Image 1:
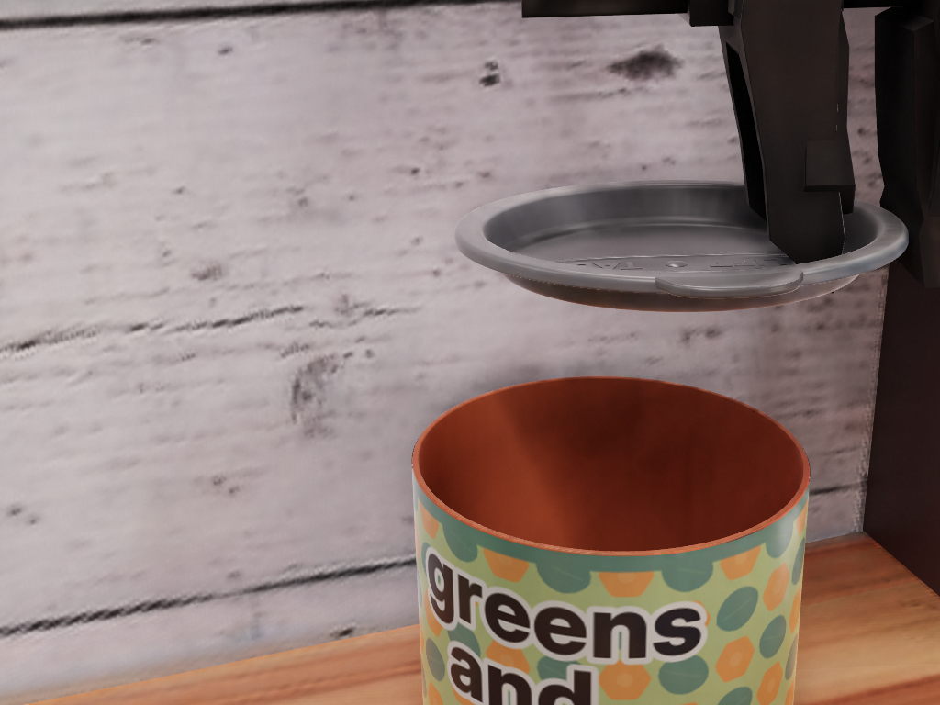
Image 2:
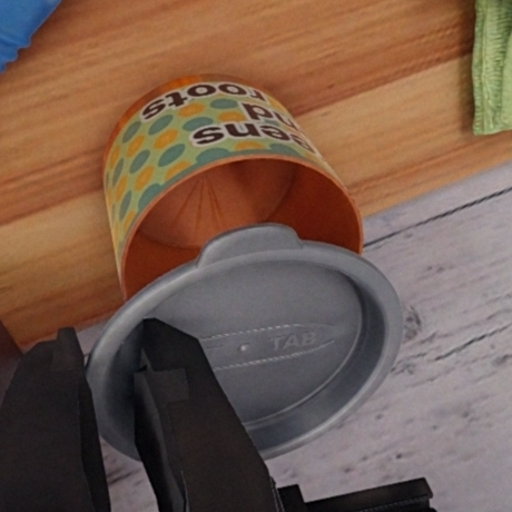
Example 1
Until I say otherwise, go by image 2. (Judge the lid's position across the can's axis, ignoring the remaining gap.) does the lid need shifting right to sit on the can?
yes
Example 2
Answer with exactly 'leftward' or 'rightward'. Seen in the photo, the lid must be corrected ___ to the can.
rightward
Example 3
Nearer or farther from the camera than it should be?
nearer
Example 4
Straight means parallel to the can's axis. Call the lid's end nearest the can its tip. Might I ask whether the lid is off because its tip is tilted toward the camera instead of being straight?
Yes
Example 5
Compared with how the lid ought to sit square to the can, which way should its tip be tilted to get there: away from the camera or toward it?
Away from the camera
